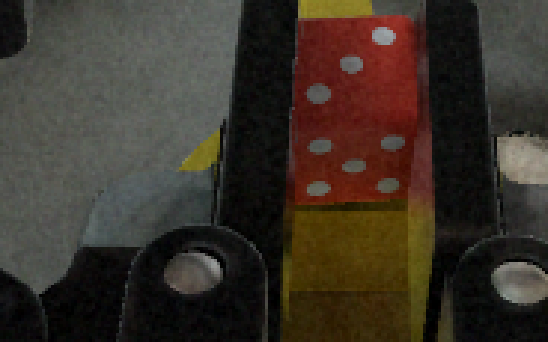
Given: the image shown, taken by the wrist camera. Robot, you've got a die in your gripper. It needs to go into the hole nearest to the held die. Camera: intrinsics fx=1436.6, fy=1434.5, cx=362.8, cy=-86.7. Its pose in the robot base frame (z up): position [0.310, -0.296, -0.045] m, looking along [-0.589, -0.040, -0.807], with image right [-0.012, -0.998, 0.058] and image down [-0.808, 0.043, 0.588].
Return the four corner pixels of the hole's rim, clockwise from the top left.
(256, 160), (420, 158), (437, 289), (256, 292)
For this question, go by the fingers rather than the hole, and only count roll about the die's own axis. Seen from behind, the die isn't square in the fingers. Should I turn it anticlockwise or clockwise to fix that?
clockwise
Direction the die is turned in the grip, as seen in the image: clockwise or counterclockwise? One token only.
counterclockwise
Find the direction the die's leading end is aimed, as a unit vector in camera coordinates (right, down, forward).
[-0.05, 0.72, 0.69]
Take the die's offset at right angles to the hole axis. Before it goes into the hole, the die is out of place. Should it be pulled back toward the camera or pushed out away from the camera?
Pulled back
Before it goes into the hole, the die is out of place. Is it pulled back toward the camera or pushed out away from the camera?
Pushed out
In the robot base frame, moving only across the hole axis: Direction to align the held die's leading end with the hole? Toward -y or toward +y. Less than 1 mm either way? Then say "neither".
neither
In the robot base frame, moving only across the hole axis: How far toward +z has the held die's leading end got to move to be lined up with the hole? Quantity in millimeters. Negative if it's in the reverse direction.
2
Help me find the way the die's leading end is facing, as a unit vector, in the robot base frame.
[-0.99, 0.05, -0.14]
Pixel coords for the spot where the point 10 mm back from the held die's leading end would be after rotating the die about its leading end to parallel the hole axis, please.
(349, 88)
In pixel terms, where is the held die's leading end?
(345, 151)
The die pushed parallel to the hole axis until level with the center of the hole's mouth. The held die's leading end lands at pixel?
(342, 207)
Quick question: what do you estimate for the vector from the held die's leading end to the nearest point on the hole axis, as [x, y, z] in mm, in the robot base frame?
[0.0, 0.0, 2.4]
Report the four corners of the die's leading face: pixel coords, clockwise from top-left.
(275, 101), (404, 96), (420, 204), (282, 211)
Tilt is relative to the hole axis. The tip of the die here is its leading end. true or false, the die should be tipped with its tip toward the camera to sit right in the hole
true
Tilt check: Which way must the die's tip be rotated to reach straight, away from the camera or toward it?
The tip must be rotated 8° toward the camera.
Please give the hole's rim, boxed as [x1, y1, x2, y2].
[256, 158, 437, 292]
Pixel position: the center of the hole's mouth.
(343, 222)
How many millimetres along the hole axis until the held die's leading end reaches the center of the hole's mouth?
9 mm
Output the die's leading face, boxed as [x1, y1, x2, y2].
[275, 96, 420, 211]
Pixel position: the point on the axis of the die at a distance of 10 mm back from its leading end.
(349, 97)
